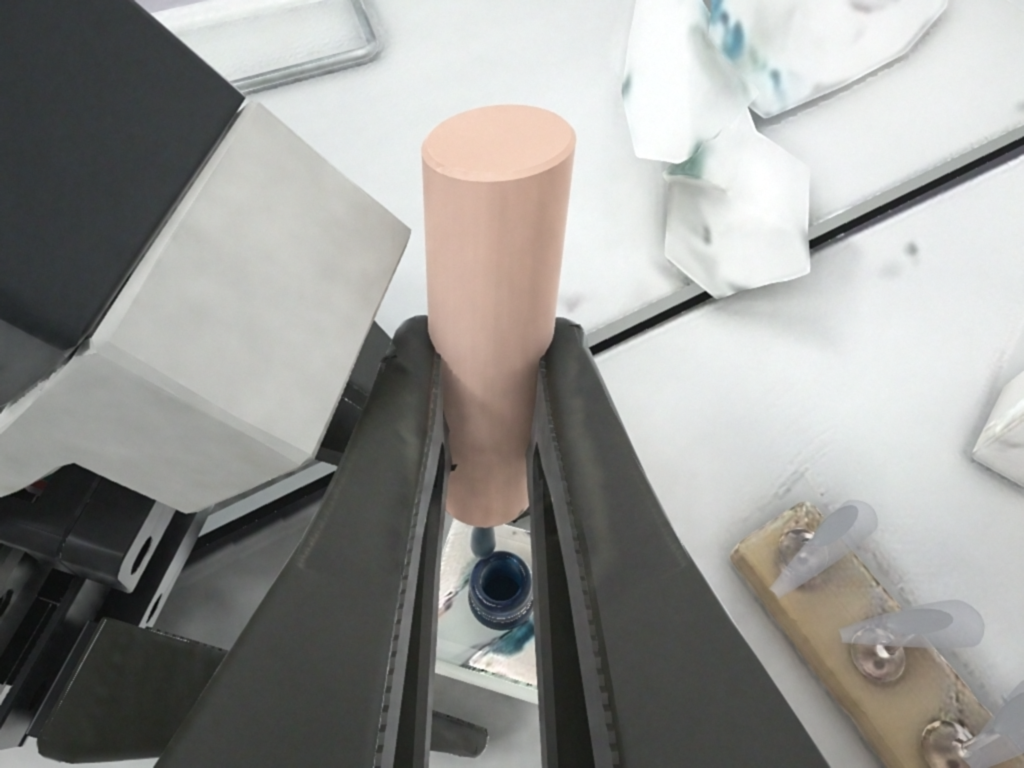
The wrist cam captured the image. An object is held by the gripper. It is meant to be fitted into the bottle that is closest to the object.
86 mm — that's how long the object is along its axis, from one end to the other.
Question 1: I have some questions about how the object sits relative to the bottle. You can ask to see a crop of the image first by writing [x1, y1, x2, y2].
[400, 470, 560, 630]
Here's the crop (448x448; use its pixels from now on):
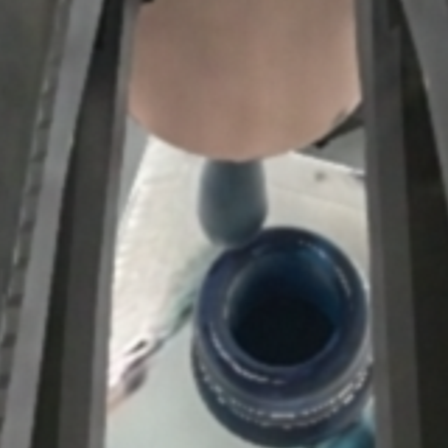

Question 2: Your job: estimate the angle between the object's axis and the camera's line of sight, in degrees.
24°

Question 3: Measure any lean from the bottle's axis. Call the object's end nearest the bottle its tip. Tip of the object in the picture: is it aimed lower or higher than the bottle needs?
lower

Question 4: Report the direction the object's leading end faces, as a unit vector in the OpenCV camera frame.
[-0.05, 0.61, 0.79]

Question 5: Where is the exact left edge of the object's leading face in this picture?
[196, 223]

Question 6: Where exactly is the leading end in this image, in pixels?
[231, 224]

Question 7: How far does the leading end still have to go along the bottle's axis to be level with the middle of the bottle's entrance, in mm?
Can't tell exactly from nearly end-on: probably 1 to 15 mm. A side view would help.

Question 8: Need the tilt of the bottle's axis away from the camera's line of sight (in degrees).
14°

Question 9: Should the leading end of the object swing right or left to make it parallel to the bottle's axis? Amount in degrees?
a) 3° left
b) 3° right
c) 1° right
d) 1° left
b

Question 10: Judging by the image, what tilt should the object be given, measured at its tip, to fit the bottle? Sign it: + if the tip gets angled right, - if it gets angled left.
3°

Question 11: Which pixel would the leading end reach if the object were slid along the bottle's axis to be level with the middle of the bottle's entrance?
[234, 244]

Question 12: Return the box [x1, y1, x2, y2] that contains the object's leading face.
[197, 193, 264, 256]

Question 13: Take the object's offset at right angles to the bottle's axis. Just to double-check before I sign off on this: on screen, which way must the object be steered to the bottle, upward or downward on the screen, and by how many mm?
Downward, 4 mm

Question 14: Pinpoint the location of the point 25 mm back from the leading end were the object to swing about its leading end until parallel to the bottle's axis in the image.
[210, 91]

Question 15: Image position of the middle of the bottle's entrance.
[282, 306]
